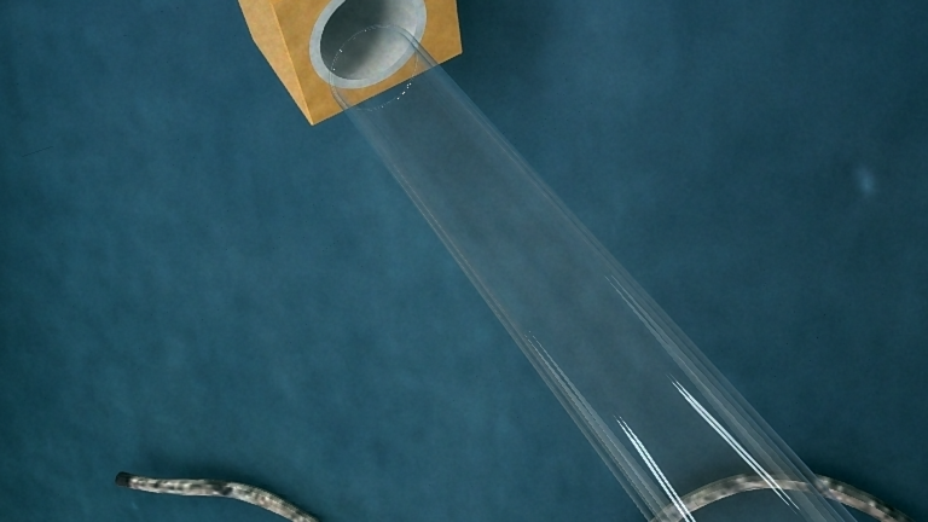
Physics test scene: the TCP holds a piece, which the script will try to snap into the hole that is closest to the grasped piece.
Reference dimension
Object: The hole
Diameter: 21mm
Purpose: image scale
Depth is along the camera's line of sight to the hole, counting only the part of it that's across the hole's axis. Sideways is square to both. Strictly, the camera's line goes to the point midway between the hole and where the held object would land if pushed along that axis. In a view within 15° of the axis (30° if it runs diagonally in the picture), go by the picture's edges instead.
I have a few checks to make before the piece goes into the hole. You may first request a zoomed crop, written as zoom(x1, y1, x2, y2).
zoom(240, 0, 620, 380)
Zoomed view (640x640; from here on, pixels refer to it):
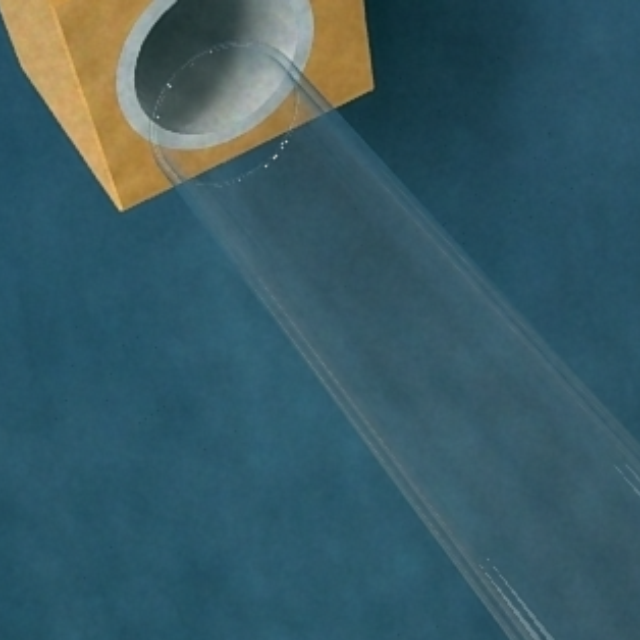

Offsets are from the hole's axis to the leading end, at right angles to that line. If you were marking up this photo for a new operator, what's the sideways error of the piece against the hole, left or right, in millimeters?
Left, 3.3 mm

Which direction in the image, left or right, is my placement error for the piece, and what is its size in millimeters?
Left, 3.3 mm

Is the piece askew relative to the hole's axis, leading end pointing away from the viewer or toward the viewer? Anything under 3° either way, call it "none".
Away

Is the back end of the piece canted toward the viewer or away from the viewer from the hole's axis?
Toward

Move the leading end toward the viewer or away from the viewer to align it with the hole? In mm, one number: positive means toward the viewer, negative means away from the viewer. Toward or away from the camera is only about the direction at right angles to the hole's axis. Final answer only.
2.3

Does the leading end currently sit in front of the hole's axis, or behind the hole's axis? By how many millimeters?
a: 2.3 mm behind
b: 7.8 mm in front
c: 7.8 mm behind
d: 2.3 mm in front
a

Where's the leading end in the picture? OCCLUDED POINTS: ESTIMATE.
[225, 115]

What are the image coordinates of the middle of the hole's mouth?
[217, 59]

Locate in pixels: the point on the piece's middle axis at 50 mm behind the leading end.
[447, 383]

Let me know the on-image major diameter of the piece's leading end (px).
168 px

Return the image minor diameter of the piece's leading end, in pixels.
132 px

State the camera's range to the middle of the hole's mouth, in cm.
17.9 cm

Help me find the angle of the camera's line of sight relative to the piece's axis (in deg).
40°

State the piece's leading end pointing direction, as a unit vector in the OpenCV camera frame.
[-0.48, -0.64, 0.60]

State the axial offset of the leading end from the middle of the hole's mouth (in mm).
5.5 mm

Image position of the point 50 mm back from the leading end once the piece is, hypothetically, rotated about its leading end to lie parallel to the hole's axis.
[458, 413]

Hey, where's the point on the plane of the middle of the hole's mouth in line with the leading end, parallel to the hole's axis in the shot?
[204, 88]
